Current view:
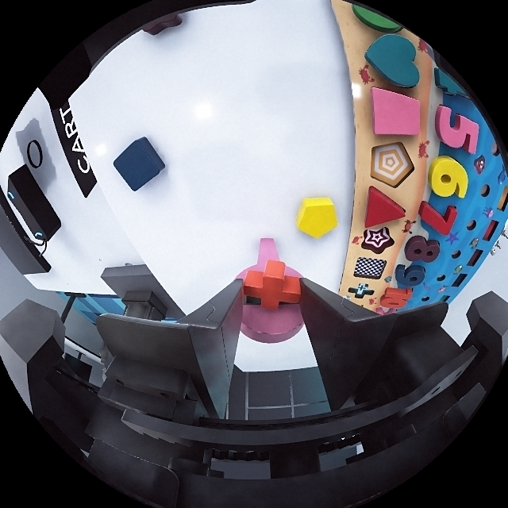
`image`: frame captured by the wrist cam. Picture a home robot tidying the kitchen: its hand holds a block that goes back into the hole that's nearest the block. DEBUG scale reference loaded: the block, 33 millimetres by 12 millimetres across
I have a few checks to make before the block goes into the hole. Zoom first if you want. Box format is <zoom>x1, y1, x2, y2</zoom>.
<zoom>210, 250, 320, 360</zoom>
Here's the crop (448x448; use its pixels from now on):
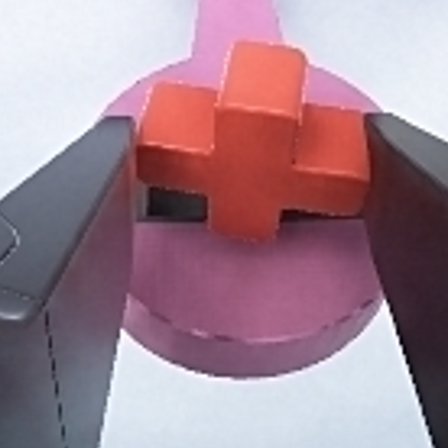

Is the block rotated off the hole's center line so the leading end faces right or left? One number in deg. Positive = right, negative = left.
0

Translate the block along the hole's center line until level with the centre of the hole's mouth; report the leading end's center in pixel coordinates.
(243, 221)

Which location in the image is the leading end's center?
(245, 207)

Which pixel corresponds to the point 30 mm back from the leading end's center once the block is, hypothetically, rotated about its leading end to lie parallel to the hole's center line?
(261, 89)

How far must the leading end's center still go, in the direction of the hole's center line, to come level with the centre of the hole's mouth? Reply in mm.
4 mm

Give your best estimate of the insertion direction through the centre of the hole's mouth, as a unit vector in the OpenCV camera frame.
[0.00, 0.71, 0.70]

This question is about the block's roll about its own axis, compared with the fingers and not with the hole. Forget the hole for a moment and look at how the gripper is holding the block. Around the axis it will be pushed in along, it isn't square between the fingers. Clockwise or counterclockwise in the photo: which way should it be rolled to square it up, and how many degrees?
counterclockwise, 12 degrees

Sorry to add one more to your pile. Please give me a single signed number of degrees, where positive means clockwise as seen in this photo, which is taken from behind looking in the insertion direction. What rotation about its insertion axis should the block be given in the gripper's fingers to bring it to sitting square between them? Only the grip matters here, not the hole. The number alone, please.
-12

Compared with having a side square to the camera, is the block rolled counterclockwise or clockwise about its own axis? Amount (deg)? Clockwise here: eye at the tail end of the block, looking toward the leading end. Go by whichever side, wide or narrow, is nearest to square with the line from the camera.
clockwise, 1°

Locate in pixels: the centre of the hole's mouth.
(250, 178)

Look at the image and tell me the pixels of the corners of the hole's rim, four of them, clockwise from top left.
(145, 143), (347, 141), (359, 212), (143, 216)

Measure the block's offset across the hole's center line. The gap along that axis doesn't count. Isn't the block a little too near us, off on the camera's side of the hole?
Yes

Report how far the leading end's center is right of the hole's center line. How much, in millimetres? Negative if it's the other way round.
0

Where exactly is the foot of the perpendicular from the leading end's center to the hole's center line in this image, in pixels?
(252, 163)

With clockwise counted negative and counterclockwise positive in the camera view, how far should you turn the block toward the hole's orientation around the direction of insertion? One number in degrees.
+12°

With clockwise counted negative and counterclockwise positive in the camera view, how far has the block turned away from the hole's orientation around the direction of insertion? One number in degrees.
-12°
